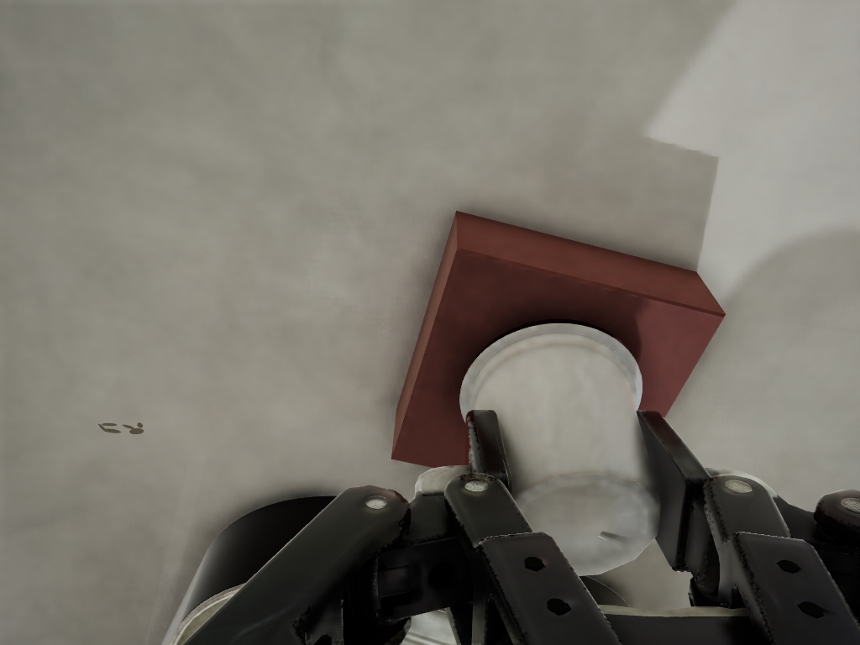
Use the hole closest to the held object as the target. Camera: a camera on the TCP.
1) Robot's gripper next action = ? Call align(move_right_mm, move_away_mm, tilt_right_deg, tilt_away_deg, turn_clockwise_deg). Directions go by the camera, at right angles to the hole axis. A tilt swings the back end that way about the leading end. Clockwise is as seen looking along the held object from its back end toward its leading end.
align(0.4, 4.1, 0, -2, 0)
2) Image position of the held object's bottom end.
(549,395)
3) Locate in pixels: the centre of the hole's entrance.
(550,393)
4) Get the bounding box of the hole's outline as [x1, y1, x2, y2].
[462, 318, 640, 458]
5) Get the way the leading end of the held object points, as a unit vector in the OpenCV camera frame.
[0.01, -0.56, 0.83]
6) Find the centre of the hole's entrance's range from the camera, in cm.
19.5 cm
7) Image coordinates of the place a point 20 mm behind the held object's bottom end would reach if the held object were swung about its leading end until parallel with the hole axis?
(559,444)
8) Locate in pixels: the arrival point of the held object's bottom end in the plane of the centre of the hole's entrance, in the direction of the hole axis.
(547,383)
